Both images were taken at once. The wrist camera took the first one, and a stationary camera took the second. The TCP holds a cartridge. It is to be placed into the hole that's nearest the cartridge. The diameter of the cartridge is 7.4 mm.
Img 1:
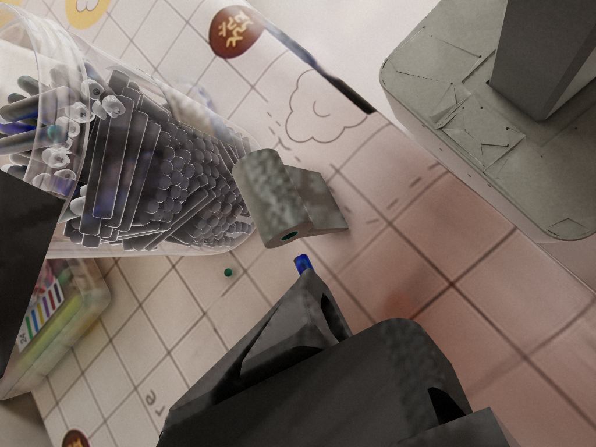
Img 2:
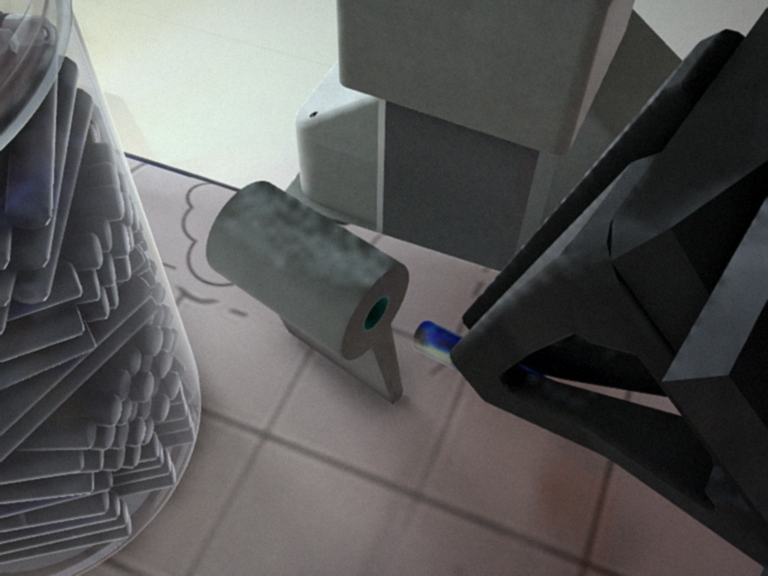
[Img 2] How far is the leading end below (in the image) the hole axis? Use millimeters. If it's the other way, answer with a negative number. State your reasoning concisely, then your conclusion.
Leading end at (419, 333), hole at (376, 313)
Gap along the axis ≈ 12.1 mm
Pushed straight in, it lands at (378, 307)
Its miss has a component of 6.3 px toward the top of the picture
Scale that way ≈ 4.25 px/mm
Offset = 6.3 / 4.25 = 1.5 mm
So: -1.5
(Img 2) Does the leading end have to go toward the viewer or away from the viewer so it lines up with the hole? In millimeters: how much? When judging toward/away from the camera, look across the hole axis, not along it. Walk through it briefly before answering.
Img 2: leading end at (419, 333), hole at (376, 313)
Img 1: leading end at (299, 257), hole at (289, 235)
Let g be the gap along the axis, d the offset away from img 2's camera, and s the offset downward in img 2
s ≈ -1.5 mm
In img 2 it looks 10.9 mm out along the axis: 0.94 g + 0.34 d = 10.9
In img 1 it looks -0.1 mm across the axis (right is positive): 0.78 d - 0.63 s = -0.1
Solving: g = 12.1 mm, d = -1.3 mm
So: 1.3 mm away
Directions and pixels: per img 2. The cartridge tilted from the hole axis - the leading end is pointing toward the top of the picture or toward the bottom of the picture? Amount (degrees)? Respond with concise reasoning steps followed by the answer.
Leading end at (419, 333)
10 mm back along its center line: (456, 352)
If it were straight, that would be at (455, 357)
The difference has a component of 4.9 px toward the top of the picture
At about 4.45 px/mm, that's 4.9 / 4.45 = 1.1 mm
Its back end leans asin(1.1 / 10) = 6° that way, so its leading end points toward the bottom of the picture
So: 6° down
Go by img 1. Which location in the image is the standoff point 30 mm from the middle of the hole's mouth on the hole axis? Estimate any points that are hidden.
(316, 292)
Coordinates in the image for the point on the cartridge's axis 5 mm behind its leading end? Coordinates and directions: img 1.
(303, 266)
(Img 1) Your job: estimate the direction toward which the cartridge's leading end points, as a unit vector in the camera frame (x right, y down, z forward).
[-0.40, -0.82, 0.41]
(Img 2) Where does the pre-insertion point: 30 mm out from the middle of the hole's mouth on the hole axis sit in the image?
(482, 382)
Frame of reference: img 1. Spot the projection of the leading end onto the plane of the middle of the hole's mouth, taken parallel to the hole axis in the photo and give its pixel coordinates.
(289, 235)
